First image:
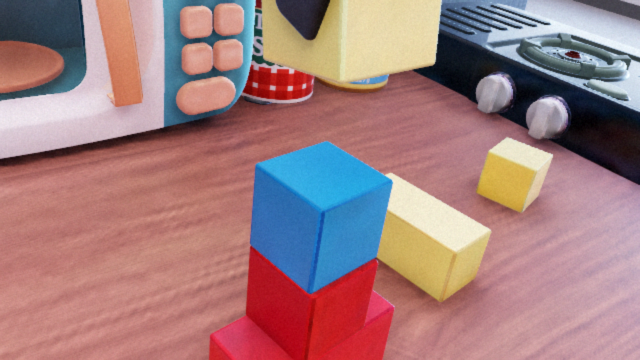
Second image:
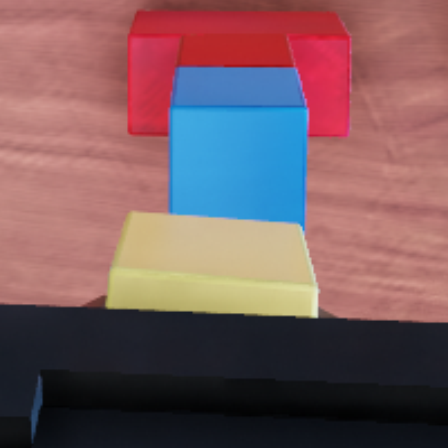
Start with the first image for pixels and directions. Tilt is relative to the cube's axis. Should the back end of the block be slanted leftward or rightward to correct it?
It should be slanted rightward.
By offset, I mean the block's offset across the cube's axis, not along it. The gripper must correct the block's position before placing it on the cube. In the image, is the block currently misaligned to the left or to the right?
To the right
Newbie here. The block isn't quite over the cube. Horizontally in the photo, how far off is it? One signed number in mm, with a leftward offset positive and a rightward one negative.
-1.8 mm
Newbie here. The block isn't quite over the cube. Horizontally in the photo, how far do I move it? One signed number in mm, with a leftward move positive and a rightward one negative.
+1.8 mm
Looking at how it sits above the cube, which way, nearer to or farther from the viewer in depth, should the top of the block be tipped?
Toward the viewer
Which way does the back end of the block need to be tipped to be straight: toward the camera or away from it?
The back end needs to be tipped toward the camera.
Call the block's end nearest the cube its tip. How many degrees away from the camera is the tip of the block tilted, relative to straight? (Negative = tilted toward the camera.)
-6.1°
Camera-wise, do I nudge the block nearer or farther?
farther
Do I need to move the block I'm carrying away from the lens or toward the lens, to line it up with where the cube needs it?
I need to move it away from the lens.
